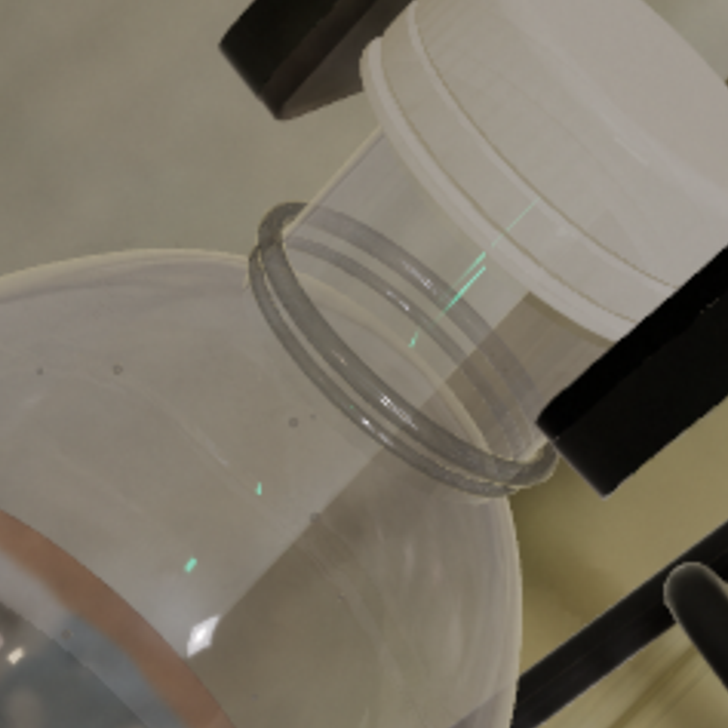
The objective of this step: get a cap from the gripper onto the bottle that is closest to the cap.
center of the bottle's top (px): [417, 331]
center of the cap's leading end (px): [521, 192]
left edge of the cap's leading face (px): [368, 44]
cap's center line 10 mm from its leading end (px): [621, 89]
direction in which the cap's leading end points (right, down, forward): [-0.66, 0.66, 0.35]
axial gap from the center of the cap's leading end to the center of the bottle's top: 16.3 mm
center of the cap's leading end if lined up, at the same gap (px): [564, 173]
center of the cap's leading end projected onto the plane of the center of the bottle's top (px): [367, 360]
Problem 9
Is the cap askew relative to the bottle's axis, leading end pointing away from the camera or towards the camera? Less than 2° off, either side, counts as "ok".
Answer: away
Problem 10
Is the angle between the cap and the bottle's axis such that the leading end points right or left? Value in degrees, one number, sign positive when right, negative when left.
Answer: -1
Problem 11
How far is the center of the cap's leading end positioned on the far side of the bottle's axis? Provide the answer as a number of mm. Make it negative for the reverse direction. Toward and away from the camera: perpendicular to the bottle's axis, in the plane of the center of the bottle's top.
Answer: -12.1
